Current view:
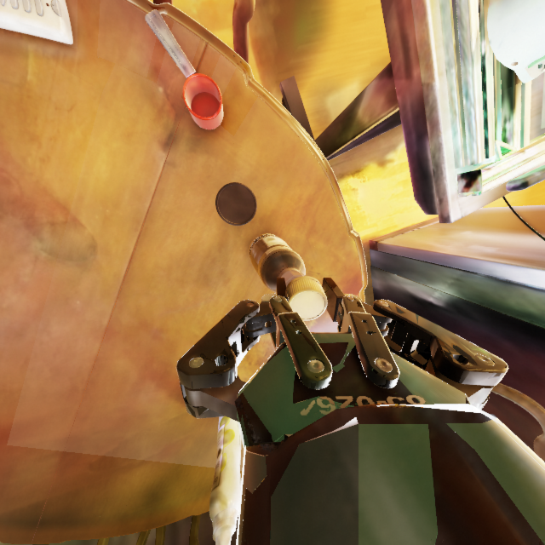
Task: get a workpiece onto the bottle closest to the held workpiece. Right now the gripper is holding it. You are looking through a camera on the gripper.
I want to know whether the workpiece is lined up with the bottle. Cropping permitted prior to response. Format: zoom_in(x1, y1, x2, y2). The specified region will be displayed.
zoom_in(230, 240, 330, 340)
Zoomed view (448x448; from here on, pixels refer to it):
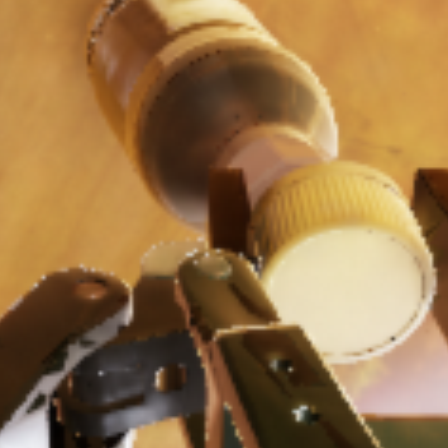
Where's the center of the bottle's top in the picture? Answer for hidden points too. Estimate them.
(300, 218)
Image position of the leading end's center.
(328, 234)
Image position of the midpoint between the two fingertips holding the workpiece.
(322, 212)
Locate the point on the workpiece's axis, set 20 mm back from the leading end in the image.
(346, 299)
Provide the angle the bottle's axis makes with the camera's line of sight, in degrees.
27°
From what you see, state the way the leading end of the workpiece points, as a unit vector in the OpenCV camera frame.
[-0.01, -0.47, 0.88]
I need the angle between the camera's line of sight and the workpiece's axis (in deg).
36°
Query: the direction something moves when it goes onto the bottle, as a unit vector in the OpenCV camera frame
[-0.17, -0.28, 0.95]
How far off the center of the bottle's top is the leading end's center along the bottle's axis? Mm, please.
7 mm
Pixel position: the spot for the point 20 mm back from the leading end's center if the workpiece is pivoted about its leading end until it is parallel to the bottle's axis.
(366, 277)
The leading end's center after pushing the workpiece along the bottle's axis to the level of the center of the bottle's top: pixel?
(317, 221)
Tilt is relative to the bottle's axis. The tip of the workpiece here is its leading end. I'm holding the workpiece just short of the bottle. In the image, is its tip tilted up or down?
Up
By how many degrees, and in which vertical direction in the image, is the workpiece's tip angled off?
12° up
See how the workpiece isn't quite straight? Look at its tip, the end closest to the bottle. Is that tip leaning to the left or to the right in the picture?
Right
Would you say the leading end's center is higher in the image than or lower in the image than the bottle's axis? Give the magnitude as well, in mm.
lower, 1 mm
